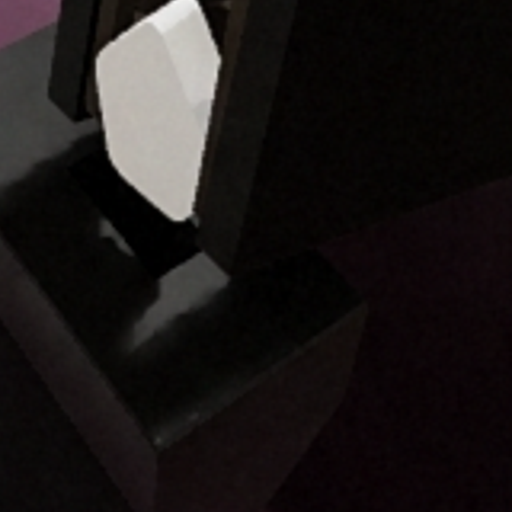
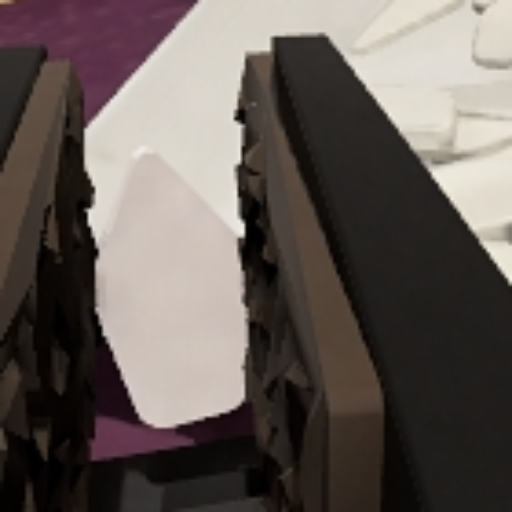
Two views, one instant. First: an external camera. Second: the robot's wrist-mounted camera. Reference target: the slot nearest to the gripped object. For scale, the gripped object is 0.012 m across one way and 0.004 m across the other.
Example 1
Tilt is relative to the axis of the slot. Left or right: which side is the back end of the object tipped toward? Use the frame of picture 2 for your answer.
Right
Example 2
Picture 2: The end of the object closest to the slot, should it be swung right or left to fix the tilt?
It should be swung right.
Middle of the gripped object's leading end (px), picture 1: (163, 184)
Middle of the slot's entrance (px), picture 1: (137, 205)
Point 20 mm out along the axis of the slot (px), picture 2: (202, 246)
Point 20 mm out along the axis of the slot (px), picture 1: (141, 60)
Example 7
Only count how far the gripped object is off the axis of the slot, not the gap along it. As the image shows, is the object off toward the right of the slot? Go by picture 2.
No
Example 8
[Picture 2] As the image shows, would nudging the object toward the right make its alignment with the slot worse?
No
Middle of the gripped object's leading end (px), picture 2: (192, 413)
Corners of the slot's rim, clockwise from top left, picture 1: (65, 167), (120, 137), (212, 245), (156, 280)
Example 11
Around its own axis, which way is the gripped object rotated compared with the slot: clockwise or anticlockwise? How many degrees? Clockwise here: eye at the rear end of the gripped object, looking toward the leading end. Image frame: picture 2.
10 degrees anticlockwise
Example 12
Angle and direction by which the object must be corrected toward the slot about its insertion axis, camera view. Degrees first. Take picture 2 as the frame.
10° clockwise
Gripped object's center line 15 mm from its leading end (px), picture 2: (161, 230)
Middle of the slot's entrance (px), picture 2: (247, 483)
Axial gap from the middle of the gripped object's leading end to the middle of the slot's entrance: 6.9 mm
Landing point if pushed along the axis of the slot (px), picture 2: (208, 491)
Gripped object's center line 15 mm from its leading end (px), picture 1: (167, 65)
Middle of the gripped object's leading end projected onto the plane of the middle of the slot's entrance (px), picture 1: (160, 230)
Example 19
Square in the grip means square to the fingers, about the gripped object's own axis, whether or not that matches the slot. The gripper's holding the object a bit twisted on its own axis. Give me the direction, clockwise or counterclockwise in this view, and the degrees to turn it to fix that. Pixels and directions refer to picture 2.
Clockwise, 9°
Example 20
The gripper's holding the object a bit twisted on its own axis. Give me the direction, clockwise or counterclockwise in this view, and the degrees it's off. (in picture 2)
Counterclockwise, 9°
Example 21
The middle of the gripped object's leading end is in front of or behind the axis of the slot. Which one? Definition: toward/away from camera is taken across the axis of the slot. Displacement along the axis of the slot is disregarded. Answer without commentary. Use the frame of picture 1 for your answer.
In front
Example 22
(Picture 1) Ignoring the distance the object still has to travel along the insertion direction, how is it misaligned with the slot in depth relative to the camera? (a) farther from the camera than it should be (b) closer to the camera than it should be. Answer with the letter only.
b
